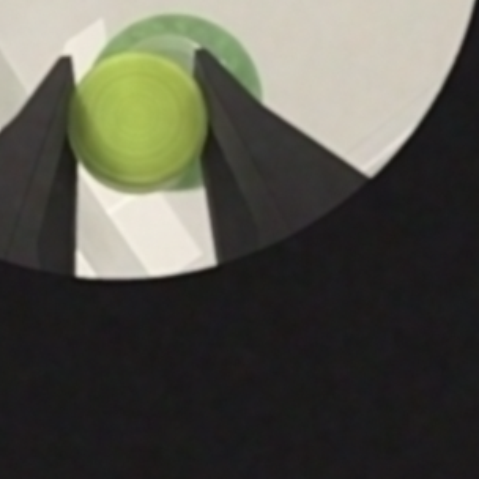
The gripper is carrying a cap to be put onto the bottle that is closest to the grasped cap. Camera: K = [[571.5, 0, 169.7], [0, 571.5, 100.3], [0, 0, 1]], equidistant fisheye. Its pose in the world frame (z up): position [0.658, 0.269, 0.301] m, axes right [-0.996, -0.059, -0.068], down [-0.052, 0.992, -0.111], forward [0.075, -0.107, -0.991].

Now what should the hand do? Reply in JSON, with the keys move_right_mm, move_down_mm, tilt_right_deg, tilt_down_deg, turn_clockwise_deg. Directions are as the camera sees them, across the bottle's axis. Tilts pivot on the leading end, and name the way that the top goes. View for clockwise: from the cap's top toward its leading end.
{"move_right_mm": 4.1, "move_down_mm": -13.5, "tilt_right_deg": -6, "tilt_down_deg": 10, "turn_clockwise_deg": 0}
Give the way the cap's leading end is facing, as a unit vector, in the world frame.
[0.10, 0.18, -0.98]
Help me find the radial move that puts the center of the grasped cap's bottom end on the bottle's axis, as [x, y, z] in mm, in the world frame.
[-3.2, -13.7, 0.0]
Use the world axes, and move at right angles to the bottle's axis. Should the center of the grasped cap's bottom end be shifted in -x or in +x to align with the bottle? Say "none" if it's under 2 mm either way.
-x
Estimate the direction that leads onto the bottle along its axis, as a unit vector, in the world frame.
[0.00, 0.00, -1.00]
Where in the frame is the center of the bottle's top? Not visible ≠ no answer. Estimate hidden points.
(162, 82)
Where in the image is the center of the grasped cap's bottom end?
(137, 129)
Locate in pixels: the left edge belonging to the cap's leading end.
(71, 127)
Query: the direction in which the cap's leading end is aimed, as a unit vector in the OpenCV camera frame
[-0.04, 0.29, 0.96]
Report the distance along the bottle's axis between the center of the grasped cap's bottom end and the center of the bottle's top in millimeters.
Can't tell exactly from nearly end-on: roughly 16 to 32 mm. A look from the side would help.
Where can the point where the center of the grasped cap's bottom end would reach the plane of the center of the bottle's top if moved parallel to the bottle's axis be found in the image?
(147, 133)
